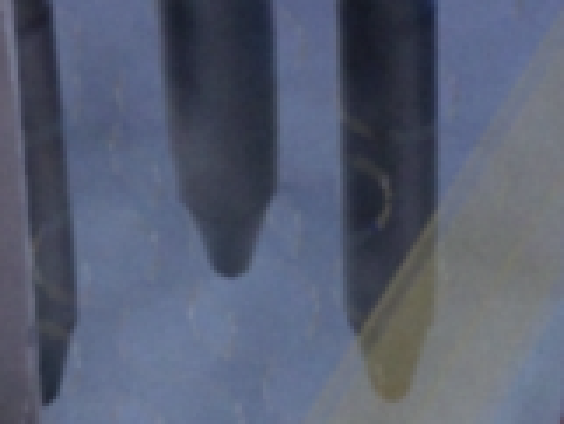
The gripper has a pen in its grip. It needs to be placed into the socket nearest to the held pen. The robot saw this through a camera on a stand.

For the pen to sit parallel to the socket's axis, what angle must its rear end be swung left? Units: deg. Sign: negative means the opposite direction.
-3
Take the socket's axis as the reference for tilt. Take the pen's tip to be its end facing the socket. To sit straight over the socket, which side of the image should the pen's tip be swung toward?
Left
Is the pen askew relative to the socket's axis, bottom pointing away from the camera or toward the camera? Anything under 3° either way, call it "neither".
away
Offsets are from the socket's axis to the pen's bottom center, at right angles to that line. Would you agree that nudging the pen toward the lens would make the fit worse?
No
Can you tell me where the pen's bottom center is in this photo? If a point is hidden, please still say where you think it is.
(231, 269)
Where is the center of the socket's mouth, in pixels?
(254, 303)
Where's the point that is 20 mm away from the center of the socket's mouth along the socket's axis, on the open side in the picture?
(258, 156)
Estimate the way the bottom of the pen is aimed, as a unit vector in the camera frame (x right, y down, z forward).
[0.02, 0.59, 0.81]
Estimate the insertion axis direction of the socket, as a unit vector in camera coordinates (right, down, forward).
[-0.04, 0.65, 0.76]
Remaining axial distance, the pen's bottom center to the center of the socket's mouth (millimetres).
4.0 mm
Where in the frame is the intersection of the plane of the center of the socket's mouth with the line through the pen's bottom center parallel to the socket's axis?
(230, 298)
